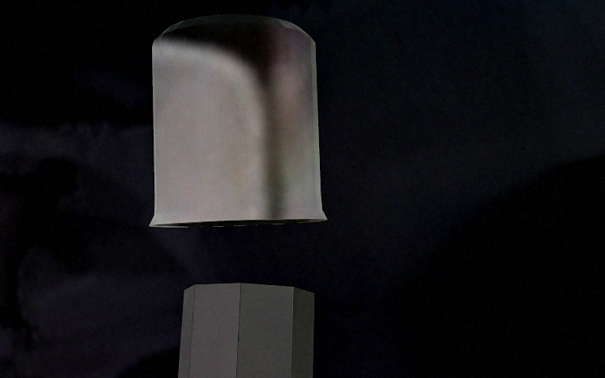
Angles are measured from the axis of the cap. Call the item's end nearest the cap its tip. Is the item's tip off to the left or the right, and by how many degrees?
The right, 4°
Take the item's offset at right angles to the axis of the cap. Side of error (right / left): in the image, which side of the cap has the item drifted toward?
Right
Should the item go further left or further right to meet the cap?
left
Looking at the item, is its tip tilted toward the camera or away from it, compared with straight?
away
